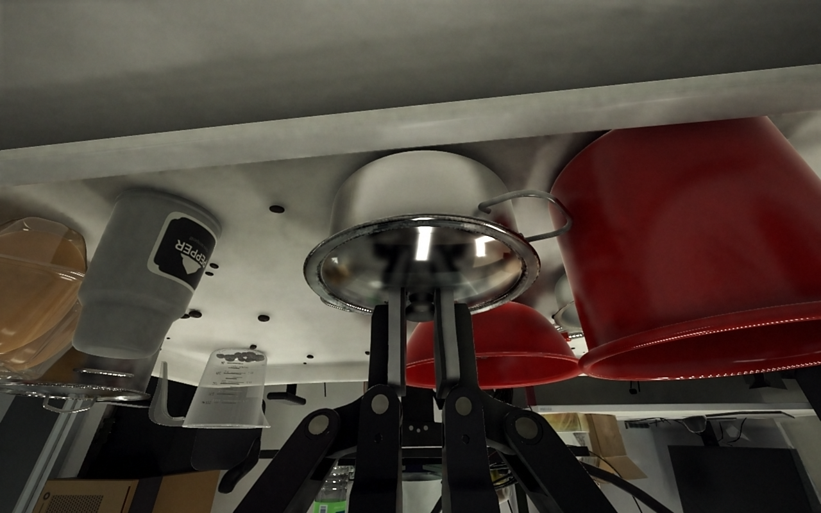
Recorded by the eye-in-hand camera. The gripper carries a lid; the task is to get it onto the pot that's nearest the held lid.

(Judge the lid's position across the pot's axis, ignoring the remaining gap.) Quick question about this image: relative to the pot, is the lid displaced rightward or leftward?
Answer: It's displaced leftward.
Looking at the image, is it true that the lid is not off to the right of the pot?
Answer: Yes
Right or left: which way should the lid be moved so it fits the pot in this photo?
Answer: right
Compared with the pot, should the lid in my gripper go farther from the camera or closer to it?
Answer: It should go farther from the camera.
